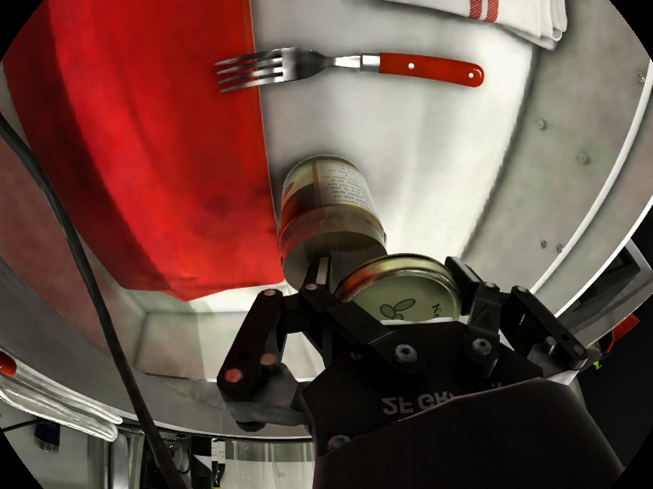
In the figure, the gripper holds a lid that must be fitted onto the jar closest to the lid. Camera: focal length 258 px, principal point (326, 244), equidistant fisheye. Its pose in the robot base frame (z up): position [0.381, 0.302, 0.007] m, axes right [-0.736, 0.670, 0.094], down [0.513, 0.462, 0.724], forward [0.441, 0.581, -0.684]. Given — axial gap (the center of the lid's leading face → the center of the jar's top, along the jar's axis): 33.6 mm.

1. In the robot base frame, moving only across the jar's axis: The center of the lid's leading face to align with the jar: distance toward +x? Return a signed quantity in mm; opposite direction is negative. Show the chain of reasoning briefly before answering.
Move to the right ≈ -29.3 mm, along [-0.88, 0.48, 0.00]
Move away from the viewer ≈ -4.4 mm, along [0.48, 0.88, 0.00]
x: -29.3 × -0.88 + -4.4 × 0.48 = 23.7 mm
Answer: 23.7
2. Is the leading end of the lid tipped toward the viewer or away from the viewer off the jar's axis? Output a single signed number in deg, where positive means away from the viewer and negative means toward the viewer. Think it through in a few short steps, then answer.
Leading end at (395, 309)
10 mm back along its center line: (398, 321)
If it were straight, that would be at (399, 324)
The difference has a component of 2.3 px toward the viewer
At about 0.72 px/mm, that's 2.3 / 0.72 = 3.2 mm
Its back end leans asin(3.2 / 10) = 19° that way, so its leading end points away from the viewer
Answer: 19
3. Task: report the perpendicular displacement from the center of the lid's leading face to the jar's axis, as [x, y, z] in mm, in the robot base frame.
[23.6, -18.0, 0.0]
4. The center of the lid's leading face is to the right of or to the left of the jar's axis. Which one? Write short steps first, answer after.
Leading end at (395, 309), jar at (336, 269)
Gap along the axis ≈ 33.6 mm
Pushed straight on, it lands at (382, 263)
Its miss has a component of 46.2 px to the right
Scale that way ≈ 1.58 px/mm
Offset = 46.2 / 1.58 = 29.2 mm
Answer: Right
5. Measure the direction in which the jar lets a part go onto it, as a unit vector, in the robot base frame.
[0.00, 0.00, -1.00]
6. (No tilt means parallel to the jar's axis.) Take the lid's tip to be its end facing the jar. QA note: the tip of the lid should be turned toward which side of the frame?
Left
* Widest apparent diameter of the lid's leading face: 131 px
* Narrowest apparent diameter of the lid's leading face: 93 px
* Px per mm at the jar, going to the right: 1.6
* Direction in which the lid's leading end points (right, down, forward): [0.04, -0.49, 0.87]
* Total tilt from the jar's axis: 19°
